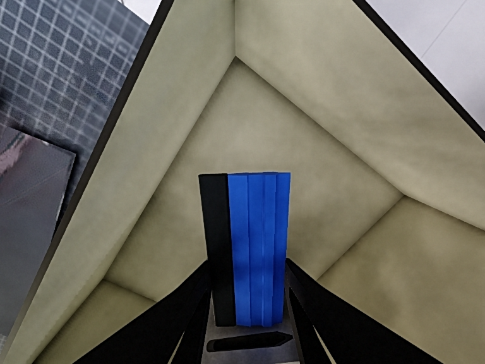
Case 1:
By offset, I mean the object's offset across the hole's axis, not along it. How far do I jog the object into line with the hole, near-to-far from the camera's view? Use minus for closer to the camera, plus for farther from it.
-8 mm
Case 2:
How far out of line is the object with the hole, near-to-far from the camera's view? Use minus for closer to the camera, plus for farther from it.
+8 mm
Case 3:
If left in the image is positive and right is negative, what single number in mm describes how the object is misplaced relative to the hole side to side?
-2 mm
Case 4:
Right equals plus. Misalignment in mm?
2 mm
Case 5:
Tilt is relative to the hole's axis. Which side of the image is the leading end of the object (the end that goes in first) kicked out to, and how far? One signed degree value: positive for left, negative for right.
8°
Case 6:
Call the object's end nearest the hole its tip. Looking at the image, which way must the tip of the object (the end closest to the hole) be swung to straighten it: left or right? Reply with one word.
right
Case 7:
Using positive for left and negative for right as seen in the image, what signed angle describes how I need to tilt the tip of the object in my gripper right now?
-8°
